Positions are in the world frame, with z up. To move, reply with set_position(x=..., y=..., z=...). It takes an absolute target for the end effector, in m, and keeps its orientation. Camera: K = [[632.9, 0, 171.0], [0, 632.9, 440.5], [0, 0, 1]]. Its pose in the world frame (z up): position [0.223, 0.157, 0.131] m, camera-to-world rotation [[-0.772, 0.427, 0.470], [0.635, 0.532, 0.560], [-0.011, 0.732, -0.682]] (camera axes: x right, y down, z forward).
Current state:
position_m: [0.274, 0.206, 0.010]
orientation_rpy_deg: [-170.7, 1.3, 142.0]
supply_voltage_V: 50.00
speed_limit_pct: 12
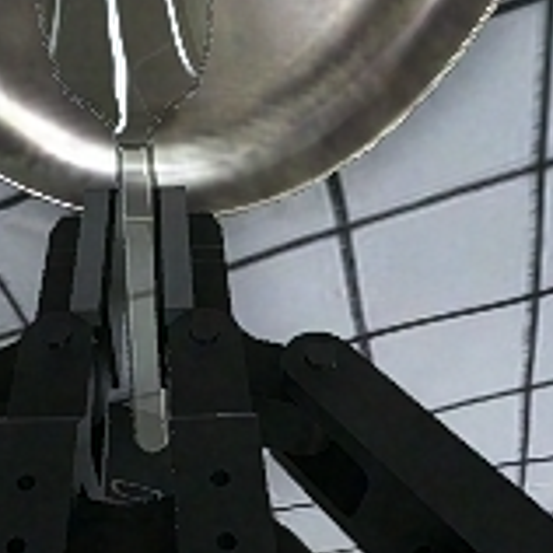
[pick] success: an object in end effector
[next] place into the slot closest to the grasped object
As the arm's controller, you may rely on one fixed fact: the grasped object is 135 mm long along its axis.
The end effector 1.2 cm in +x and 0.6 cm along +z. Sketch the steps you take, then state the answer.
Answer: Now at [0.274, 0.206, 0.010]
Move by [0.012, 0.000, 0.006]
x: 0.274 + 0.012 = 0.286
y: 0.206 + 0.000 = 0.206
z: 0.010 + 0.006 = 0.016
So: set_position(x=0.286, y=0.206, z=0.016)
